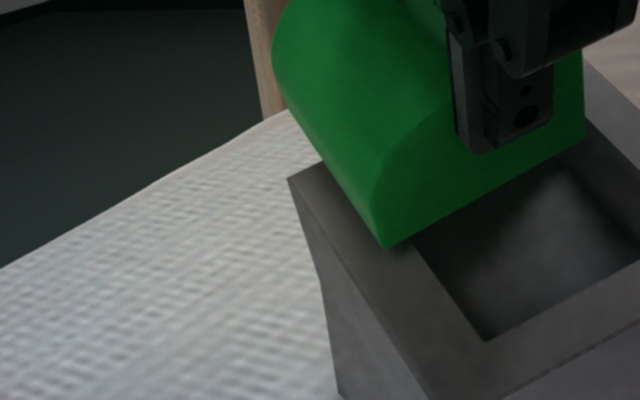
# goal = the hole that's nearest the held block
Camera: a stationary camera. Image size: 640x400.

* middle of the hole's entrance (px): [522, 202]
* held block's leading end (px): [428, 120]
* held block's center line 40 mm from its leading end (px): [403, 17]
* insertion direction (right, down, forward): [0.18, 0.62, 0.77]
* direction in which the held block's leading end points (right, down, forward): [0.24, 0.58, 0.78]
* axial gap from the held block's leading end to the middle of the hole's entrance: 9.2 mm
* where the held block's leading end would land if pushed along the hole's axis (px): [431, 142]
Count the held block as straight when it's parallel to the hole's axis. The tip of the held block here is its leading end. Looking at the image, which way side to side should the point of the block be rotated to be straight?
Left
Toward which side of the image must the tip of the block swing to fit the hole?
Left
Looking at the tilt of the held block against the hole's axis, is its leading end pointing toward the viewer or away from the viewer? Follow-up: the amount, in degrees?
away, 2°
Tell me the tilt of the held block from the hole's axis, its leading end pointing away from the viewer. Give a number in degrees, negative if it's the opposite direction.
2
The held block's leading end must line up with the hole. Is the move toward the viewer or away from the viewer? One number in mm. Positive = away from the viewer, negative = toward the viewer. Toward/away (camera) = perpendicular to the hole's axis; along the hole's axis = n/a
-24.7
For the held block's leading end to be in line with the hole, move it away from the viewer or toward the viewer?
toward
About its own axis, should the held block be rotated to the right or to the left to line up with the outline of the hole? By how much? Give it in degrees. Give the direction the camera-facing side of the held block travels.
0°
